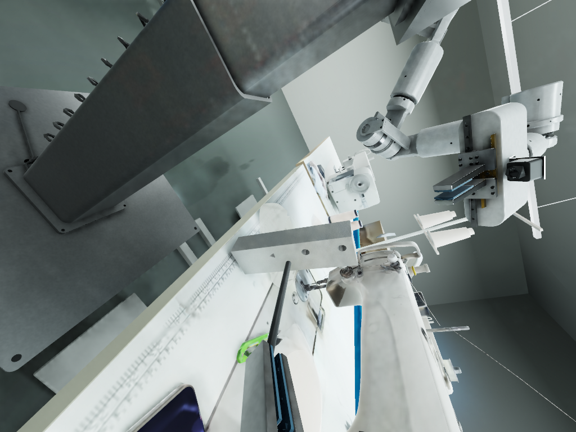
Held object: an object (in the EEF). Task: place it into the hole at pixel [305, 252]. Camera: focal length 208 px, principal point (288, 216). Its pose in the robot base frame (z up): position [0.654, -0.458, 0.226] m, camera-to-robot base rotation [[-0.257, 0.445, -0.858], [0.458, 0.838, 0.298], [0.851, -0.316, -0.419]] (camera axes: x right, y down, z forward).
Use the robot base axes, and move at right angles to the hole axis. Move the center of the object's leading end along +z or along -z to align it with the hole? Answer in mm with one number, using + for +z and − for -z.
17
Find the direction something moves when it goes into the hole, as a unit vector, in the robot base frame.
[-0.99, -0.16, 0.00]
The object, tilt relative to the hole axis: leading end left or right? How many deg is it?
left, 1 degree
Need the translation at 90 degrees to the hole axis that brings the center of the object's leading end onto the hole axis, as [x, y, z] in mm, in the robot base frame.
[-1.4, 9.0, 16.6]
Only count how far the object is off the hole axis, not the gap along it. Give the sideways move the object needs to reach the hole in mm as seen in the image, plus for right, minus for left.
+19 mm
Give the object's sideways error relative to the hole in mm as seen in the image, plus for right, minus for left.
-19 mm
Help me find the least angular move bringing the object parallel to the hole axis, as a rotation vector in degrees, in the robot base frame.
[-1, 9, 10]
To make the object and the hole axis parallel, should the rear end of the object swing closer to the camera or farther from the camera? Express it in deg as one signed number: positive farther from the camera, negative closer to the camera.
13
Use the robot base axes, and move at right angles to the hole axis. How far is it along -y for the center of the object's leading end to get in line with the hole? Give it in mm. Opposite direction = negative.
-9
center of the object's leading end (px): (288, 263)
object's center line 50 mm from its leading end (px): (282, 291)
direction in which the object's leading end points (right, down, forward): [0.13, -0.38, 0.92]
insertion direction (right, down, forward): [0.18, -0.57, 0.80]
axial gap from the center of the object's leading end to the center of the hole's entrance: 22 mm
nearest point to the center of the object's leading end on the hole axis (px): (303, 264)
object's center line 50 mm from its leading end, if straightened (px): (280, 298)
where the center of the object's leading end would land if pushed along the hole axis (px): (291, 250)
